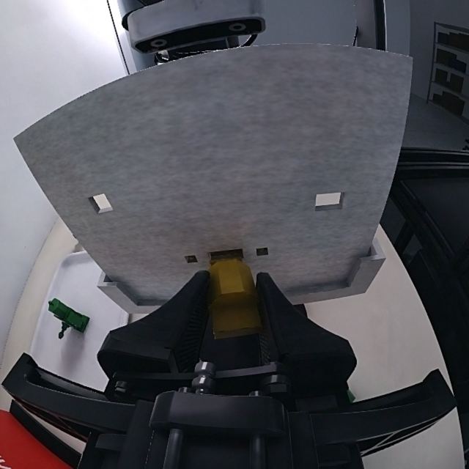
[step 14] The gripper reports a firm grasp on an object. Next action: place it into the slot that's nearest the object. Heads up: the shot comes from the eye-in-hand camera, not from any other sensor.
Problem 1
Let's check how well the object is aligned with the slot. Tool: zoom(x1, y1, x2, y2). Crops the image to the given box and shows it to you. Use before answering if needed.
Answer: zoom(140, 230, 280, 370)
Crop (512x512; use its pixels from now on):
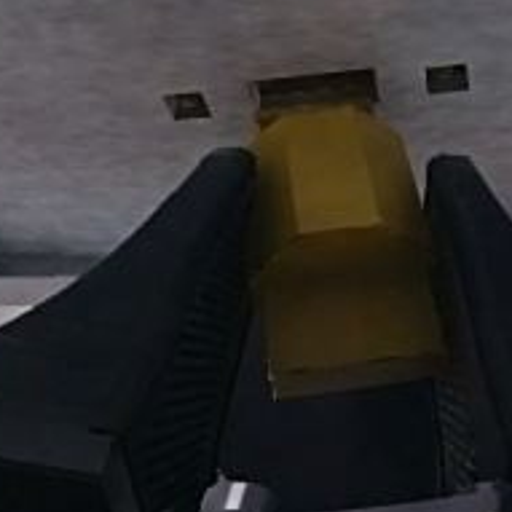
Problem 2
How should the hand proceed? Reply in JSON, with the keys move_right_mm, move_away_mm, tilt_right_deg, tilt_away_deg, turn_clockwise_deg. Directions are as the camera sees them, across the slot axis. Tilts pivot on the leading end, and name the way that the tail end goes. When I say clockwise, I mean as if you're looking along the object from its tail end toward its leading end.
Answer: {"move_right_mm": 0.0, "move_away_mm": -0.1, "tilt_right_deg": -7, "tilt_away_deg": 14, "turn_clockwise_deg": -7}
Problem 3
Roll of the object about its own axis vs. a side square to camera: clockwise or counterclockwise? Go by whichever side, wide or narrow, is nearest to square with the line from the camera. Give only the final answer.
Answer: clockwise
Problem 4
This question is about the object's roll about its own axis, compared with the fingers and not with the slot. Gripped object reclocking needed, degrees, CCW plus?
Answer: -3.7°
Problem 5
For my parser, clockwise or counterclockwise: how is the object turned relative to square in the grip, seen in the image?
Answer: counterclockwise
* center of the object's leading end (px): [313, 115]
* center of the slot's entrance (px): [314, 93]
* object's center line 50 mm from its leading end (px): [356, 360]
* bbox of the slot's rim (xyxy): [247, 70, 379, 115]
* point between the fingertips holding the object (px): [339, 208]
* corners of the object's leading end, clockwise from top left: [252, 106], [371, 92], [372, 124], [257, 138]
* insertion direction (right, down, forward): [-0.01, -0.71, 0.70]
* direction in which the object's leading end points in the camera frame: [-0.14, -0.53, 0.84]
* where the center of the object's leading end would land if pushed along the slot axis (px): [313, 94]
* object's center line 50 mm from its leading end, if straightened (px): [309, 401]
